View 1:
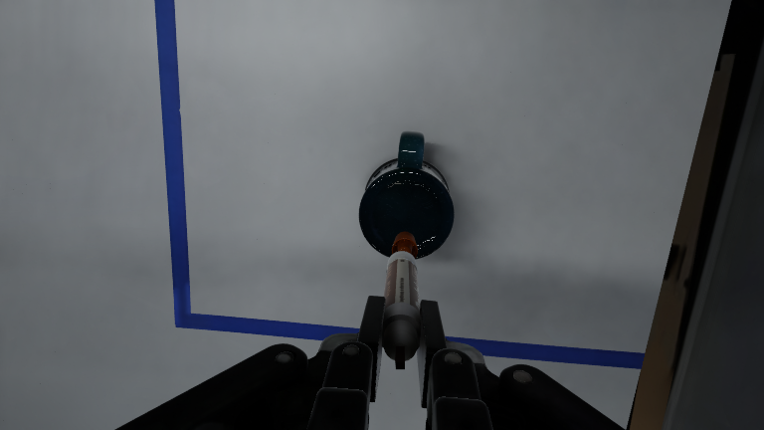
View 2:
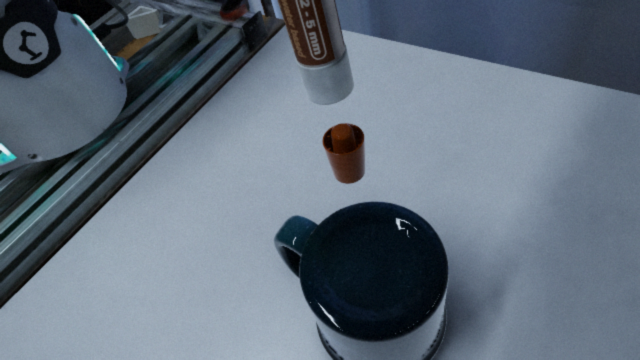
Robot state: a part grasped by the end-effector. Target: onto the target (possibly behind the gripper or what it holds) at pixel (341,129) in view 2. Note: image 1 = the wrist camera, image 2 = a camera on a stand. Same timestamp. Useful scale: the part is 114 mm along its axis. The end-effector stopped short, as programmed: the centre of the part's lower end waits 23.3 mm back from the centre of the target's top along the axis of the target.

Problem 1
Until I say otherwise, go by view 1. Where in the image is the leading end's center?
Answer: (401, 264)
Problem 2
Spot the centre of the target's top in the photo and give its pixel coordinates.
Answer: (404, 253)
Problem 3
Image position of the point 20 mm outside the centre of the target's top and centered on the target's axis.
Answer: (404, 263)
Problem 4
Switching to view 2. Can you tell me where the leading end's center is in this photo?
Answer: (330, 88)
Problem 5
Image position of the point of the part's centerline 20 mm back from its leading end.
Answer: (317, 42)
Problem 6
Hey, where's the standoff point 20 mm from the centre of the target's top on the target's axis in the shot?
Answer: (334, 93)
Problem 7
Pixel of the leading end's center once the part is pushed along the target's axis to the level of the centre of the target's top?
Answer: (338, 132)
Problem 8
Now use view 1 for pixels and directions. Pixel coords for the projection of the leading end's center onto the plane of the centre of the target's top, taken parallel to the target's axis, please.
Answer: (402, 252)
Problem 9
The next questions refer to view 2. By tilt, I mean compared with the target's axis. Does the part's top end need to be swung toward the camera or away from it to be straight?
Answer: The top end needs to be swung toward the camera.
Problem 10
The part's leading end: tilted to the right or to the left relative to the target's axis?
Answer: right
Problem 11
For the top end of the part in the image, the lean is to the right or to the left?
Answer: left
